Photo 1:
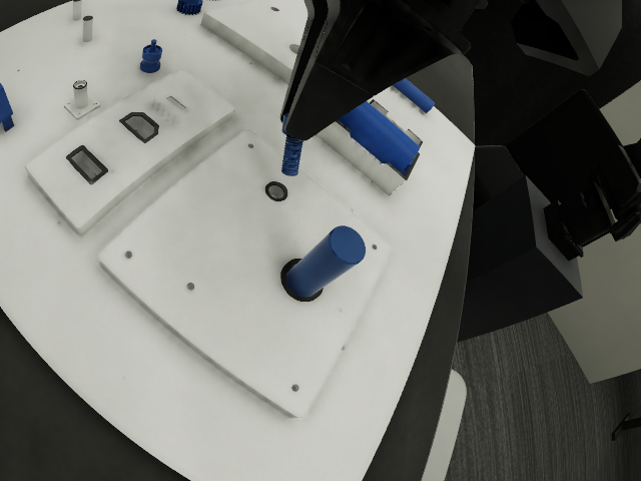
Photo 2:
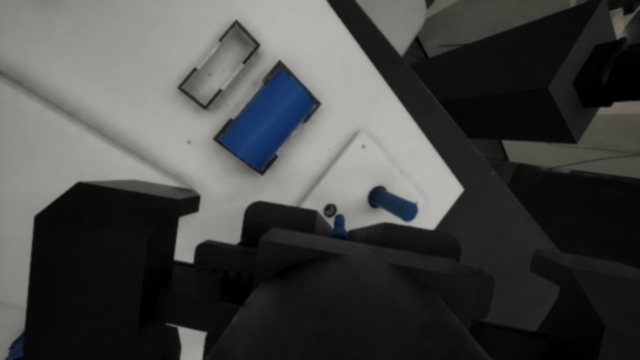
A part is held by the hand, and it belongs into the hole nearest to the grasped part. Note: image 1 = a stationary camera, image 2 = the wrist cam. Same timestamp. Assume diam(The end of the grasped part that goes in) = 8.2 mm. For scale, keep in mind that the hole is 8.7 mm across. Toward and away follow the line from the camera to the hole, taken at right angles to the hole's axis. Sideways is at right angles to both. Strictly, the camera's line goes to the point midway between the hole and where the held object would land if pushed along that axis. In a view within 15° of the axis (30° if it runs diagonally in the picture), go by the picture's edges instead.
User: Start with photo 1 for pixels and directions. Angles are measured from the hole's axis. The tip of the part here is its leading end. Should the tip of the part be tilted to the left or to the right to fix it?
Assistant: The tip should be tilted to the left.

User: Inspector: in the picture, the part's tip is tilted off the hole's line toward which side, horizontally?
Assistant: Right

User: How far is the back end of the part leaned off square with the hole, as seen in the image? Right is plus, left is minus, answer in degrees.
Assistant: -21.6°

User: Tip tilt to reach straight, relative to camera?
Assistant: 19.0° away from the camera.

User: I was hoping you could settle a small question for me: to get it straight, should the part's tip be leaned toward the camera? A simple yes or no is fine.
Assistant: No
